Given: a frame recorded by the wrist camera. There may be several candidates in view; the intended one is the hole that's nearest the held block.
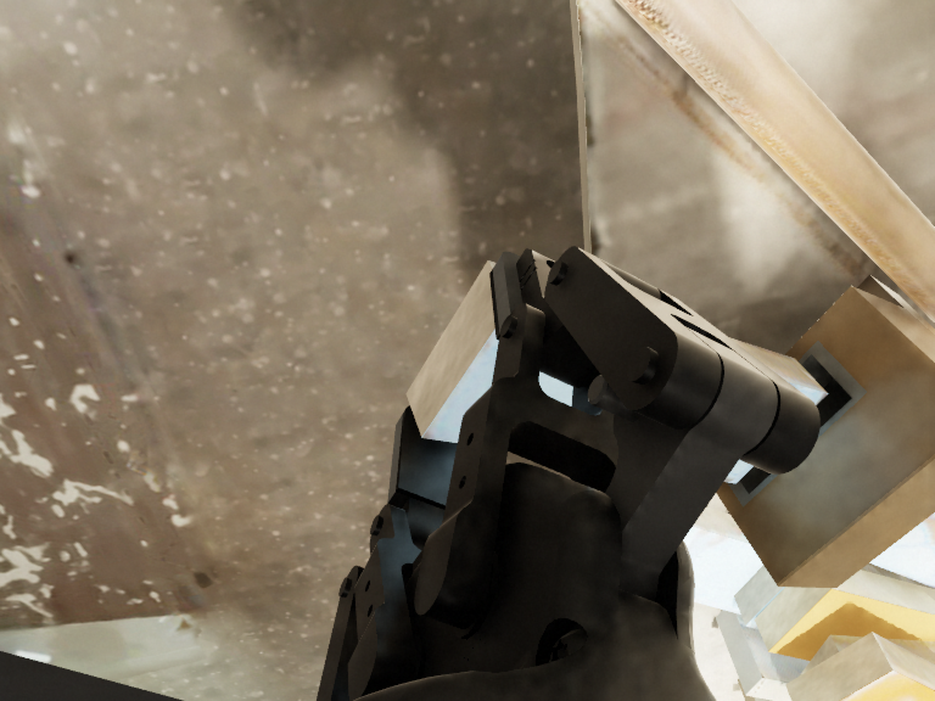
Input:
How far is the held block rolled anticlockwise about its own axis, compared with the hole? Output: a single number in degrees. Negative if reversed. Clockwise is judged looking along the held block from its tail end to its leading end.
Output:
1
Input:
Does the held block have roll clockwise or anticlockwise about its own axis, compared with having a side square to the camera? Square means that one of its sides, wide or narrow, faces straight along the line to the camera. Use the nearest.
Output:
clockwise
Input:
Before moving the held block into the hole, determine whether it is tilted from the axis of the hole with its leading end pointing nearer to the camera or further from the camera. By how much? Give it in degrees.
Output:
further, 1 degree
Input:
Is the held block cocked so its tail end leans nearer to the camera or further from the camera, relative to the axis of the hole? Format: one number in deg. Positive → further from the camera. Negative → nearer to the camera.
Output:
-1
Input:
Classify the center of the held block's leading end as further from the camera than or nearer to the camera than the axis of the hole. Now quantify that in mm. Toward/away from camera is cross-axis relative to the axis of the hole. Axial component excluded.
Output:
further, 4.2 mm
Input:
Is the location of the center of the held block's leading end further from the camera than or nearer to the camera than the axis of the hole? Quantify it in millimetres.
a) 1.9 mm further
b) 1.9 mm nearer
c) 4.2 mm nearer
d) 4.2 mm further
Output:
d
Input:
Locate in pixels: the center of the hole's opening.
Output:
(779, 425)
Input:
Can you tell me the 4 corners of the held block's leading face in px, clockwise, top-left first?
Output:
(795, 358), (828, 393), (736, 483), (709, 447)
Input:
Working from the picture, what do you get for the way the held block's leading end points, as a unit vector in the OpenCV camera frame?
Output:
[0.82, 0.19, 0.55]
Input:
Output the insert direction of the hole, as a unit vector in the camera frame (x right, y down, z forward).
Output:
[0.83, 0.18, 0.53]
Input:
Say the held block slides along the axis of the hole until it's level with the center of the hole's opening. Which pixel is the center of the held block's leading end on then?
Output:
(770, 423)
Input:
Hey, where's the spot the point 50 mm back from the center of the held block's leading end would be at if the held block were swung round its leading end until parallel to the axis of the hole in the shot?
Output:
(678, 403)
